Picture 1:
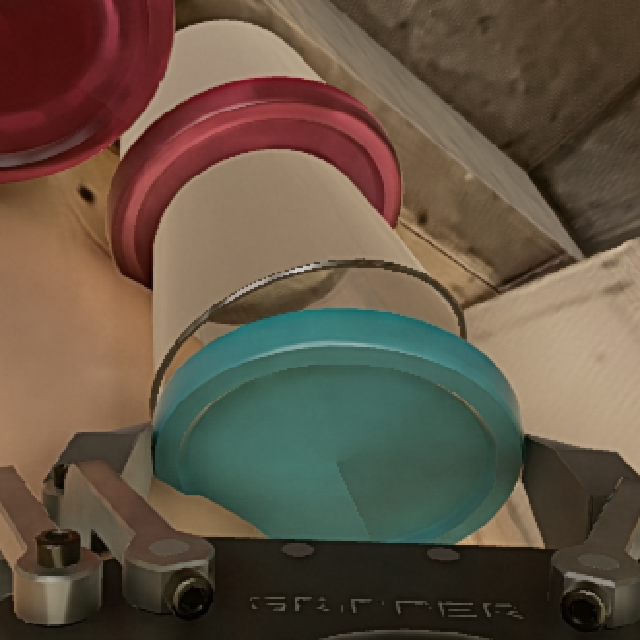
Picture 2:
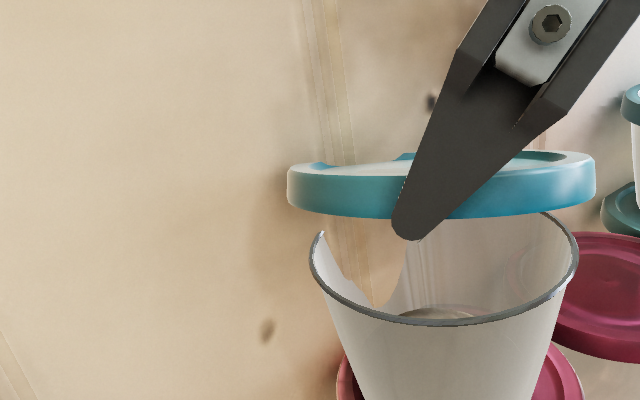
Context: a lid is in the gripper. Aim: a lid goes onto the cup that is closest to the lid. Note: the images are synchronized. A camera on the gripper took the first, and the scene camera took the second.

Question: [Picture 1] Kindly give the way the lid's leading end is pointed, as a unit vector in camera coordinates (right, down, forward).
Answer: [0.01, -0.68, 0.73]
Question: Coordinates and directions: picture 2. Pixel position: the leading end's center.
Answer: [429, 190]
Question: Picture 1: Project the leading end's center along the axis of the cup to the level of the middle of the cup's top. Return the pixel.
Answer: [316, 385]
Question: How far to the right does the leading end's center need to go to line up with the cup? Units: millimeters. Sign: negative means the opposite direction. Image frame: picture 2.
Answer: 0
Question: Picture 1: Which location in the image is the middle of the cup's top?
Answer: [314, 385]
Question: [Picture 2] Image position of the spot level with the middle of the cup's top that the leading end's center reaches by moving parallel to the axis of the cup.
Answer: [432, 239]
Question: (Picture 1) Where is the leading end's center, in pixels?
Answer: [336, 439]
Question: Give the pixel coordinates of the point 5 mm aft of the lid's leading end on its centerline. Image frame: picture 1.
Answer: [336, 457]
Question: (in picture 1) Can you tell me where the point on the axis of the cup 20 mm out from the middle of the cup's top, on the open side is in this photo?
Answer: [339, 453]
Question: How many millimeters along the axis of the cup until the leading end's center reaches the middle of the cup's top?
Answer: 16 mm
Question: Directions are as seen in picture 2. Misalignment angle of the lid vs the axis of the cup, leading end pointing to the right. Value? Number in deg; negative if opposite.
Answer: -2
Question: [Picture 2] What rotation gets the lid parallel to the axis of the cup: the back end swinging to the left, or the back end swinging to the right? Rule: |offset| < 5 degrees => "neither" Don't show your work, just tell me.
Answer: neither
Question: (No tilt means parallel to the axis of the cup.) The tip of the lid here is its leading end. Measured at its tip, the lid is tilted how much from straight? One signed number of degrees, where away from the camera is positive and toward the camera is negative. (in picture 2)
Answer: -16°
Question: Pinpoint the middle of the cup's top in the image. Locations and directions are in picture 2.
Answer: [433, 238]
